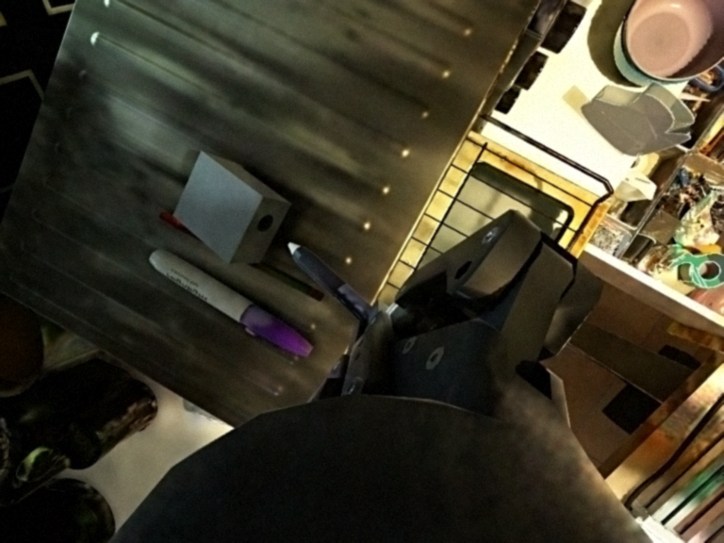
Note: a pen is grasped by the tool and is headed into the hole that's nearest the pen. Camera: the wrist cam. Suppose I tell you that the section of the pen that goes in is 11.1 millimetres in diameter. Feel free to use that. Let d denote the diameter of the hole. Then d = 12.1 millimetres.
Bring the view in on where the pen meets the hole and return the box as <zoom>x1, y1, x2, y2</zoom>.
<zoom>250, 190, 350, 290</zoom>
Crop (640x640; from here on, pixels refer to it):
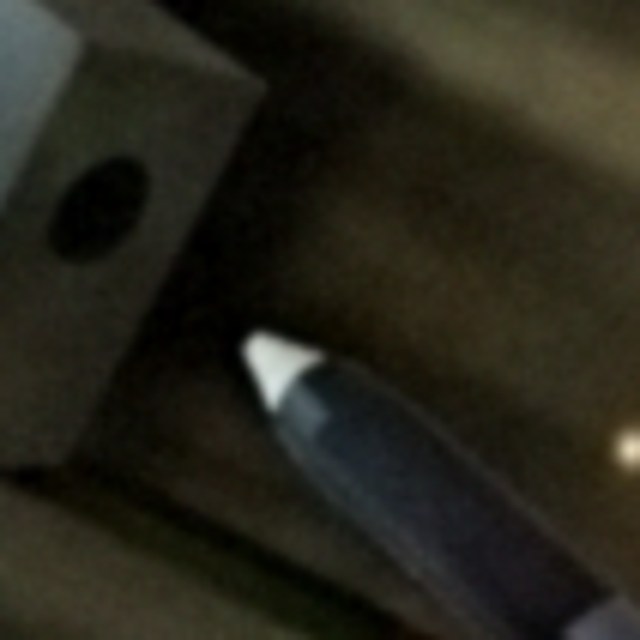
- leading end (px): [253, 342]
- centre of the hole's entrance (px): [100, 210]
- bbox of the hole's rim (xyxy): [49, 154, 149, 265]
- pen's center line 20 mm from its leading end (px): [397, 473]
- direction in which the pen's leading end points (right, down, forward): [-0.72, -0.61, 0.33]
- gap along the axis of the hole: 20.1 mm
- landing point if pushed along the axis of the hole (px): [105, 227]
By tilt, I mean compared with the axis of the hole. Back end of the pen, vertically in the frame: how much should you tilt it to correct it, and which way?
4°, up
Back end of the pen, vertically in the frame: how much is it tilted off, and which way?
4°, down
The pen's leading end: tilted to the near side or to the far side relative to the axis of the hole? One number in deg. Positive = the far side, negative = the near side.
2
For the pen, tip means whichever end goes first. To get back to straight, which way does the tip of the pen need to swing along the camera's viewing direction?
Toward the camera
